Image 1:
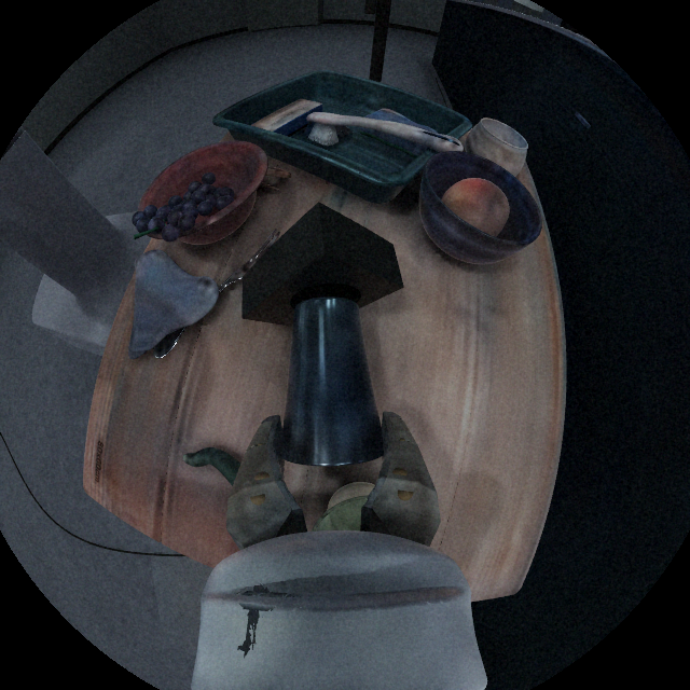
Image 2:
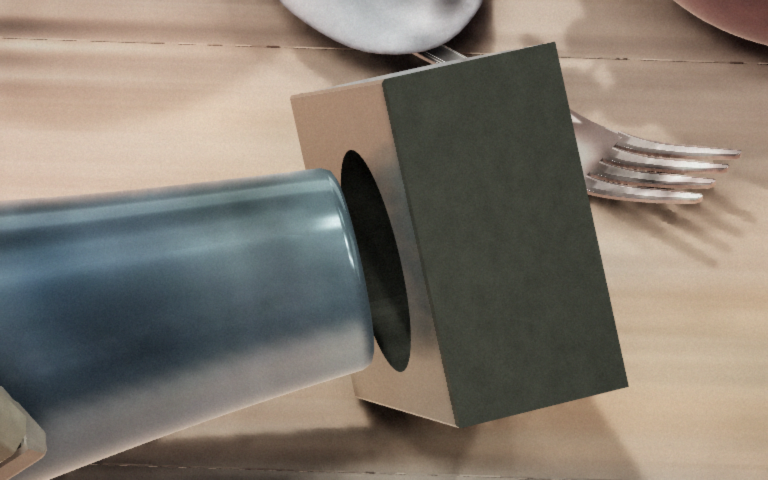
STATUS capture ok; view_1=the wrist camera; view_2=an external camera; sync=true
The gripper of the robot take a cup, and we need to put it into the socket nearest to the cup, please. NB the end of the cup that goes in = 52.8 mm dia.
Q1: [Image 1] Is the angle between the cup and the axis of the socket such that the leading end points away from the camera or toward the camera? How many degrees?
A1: 4° toward

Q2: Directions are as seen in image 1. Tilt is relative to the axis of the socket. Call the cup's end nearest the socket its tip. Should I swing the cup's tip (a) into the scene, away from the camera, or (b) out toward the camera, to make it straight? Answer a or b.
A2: a

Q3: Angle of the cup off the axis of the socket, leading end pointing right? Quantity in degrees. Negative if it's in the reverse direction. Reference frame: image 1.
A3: 5

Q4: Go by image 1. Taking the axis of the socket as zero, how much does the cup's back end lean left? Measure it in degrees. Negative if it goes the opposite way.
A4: 5

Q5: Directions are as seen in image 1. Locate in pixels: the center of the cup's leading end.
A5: [326, 306]

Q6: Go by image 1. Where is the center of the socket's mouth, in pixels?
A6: [325, 300]

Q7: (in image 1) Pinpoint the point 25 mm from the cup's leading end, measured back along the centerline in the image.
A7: [327, 339]

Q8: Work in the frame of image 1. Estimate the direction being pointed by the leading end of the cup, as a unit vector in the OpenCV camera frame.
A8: [-0.04, -0.98, 0.18]

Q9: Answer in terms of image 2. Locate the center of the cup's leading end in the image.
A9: [353, 266]

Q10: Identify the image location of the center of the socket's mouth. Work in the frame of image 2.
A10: [374, 261]

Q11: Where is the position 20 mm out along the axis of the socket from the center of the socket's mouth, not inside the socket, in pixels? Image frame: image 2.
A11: [293, 280]

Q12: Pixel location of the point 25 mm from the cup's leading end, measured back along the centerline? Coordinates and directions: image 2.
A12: [249, 288]

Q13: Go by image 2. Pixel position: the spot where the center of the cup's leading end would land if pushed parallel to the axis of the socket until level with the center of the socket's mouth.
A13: [375, 261]

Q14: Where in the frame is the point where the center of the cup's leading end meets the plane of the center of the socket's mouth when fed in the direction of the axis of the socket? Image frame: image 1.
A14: [325, 300]

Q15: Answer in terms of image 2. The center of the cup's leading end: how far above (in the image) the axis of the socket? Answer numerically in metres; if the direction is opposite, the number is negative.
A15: 0.000
